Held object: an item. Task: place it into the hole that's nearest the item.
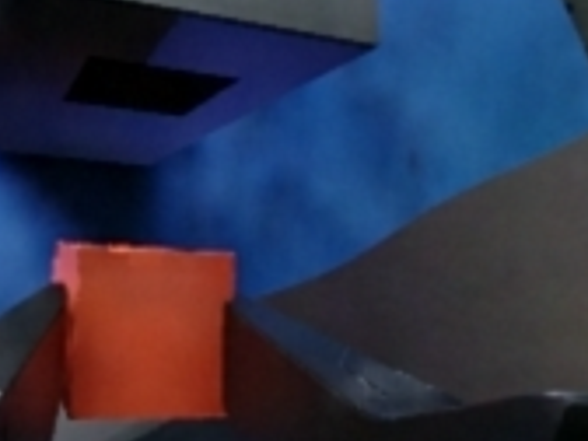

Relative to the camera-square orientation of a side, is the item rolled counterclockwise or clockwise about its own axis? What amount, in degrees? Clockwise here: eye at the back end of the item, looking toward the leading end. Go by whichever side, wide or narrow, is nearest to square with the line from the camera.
clockwise, 17 degrees

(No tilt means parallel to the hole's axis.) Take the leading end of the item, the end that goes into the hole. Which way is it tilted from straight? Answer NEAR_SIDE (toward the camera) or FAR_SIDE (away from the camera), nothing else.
NEAR_SIDE

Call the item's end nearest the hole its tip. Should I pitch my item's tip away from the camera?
Yes.

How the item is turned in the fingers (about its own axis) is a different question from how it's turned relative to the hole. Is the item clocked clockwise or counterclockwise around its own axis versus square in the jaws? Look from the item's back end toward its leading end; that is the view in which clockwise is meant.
clockwise

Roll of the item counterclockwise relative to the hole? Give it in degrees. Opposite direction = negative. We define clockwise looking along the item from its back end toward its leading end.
+1

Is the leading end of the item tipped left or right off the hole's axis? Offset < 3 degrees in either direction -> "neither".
neither

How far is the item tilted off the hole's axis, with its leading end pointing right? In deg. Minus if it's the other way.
+1

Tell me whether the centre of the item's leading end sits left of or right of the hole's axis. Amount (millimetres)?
0 mm

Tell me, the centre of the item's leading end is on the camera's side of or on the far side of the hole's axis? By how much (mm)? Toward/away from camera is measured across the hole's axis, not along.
Can't tell exactly from this view: probably between 7 mm to the camera's side and 3 mm to the far side. I'd look again from closer, or from another side.

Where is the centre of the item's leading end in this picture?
[137, 247]

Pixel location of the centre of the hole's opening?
[143, 91]

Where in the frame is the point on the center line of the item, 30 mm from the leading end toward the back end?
[129, 394]

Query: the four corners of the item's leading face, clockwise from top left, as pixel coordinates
[56, 242], [180, 249], [235, 254], [78, 245]

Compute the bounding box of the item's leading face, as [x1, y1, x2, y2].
[56, 242, 235, 254]

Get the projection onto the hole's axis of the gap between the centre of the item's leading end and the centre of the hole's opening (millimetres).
34 mm

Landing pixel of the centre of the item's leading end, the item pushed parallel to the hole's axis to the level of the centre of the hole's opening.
[144, 91]

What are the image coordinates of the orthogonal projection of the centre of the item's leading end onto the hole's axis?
[136, 247]
